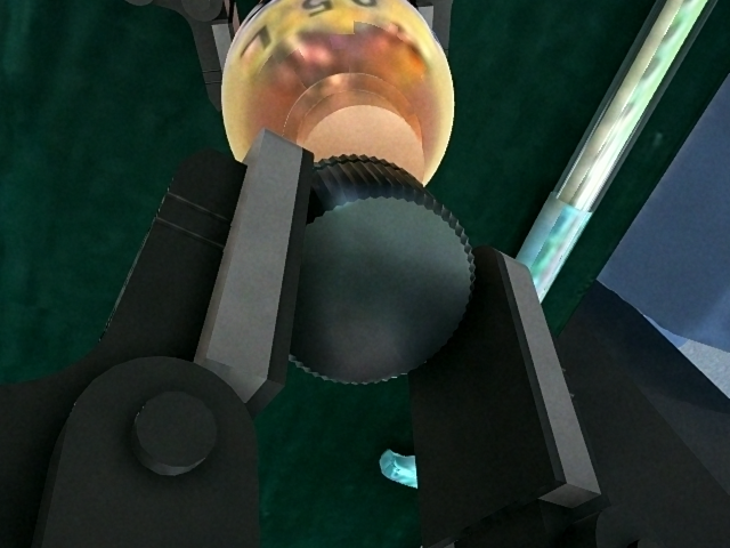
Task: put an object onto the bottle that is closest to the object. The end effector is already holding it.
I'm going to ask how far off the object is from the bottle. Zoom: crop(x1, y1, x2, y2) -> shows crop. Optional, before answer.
crop(100, 0, 500, 400)
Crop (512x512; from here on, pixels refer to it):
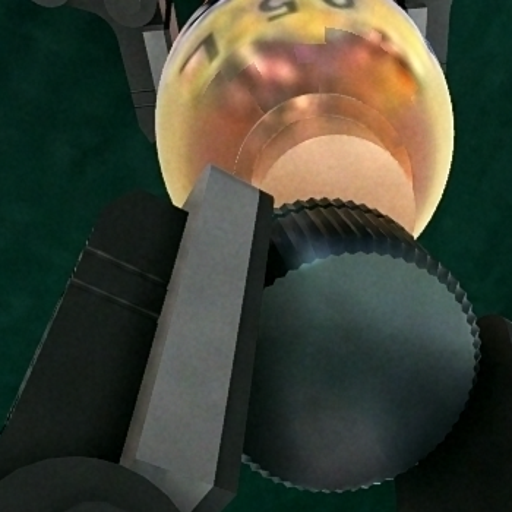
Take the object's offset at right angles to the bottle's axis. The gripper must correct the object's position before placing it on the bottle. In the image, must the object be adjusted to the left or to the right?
To the right
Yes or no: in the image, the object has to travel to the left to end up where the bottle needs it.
No
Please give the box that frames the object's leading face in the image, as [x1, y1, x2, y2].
[195, 197, 436, 427]
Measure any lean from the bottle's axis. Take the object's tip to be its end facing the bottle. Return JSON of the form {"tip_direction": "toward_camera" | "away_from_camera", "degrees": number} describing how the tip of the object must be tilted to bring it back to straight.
{"tip_direction": "toward_camera", "degrees": 3}
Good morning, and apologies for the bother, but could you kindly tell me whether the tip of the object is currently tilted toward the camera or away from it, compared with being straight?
Away
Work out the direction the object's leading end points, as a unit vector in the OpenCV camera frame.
[-0.22, -0.40, 0.89]
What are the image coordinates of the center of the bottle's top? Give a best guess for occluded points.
(335, 219)
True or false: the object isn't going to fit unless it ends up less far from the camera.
True
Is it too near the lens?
No
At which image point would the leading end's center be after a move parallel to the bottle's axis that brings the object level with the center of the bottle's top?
(302, 247)
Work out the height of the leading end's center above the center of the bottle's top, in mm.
25.4 mm
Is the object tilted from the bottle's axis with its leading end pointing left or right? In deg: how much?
Left, 6°
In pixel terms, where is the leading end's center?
(319, 319)
